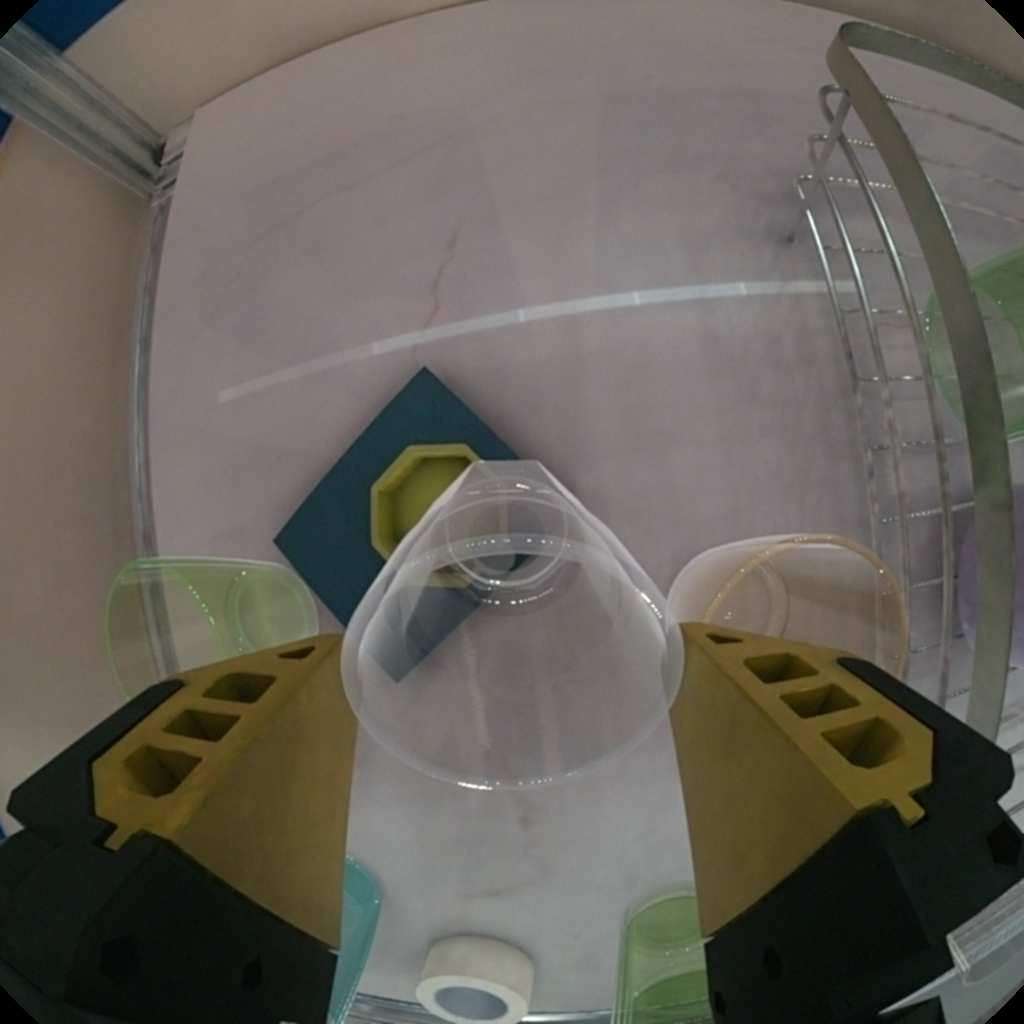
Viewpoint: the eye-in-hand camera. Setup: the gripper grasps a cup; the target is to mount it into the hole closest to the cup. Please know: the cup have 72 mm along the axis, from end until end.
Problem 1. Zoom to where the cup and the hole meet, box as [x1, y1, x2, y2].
[380, 320, 880, 820]
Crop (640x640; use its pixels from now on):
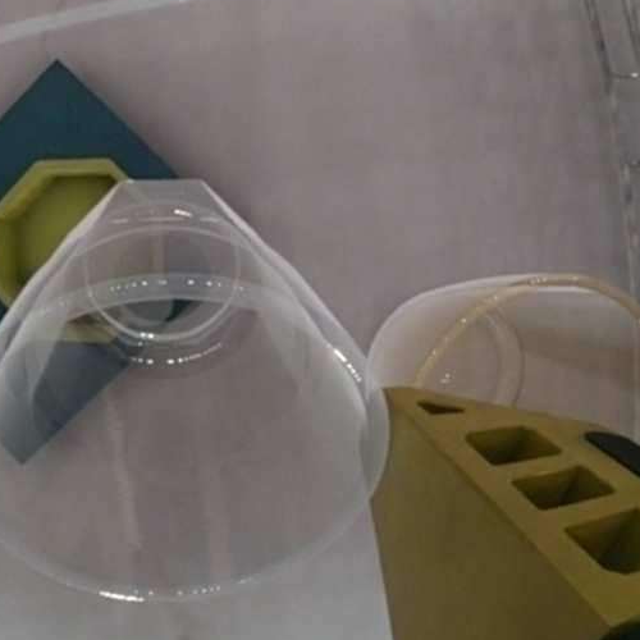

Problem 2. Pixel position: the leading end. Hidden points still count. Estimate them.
(161, 266)

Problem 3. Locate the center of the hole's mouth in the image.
(72, 250)

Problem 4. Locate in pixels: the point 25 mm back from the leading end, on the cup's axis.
(164, 317)

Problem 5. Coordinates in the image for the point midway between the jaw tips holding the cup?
(169, 416)

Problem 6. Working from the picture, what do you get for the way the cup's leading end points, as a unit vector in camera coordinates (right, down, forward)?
[-0.03, -0.39, 0.92]

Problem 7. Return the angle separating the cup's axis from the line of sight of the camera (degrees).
25

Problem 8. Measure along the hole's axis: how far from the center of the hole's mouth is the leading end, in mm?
28.5 mm

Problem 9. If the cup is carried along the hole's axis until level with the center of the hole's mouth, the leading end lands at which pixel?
(175, 262)

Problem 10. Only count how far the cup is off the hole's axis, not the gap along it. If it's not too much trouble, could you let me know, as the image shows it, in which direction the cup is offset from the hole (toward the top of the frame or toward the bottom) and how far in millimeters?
Toward the bottom of the frame, 3.3 mm

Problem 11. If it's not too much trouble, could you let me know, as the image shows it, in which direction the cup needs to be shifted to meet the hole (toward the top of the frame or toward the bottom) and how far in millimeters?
Toward the top of the frame, 3.3 mm

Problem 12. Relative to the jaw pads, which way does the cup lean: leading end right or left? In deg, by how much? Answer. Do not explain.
1° left

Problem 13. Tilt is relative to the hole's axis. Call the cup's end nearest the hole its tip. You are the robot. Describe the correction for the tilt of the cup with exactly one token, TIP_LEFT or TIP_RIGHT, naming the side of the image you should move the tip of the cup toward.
TIP_RIGHT

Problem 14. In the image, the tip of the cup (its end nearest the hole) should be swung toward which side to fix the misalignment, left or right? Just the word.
right

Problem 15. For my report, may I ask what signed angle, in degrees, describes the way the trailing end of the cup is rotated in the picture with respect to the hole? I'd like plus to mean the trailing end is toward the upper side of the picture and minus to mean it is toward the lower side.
-22°

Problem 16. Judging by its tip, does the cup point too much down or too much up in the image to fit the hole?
up
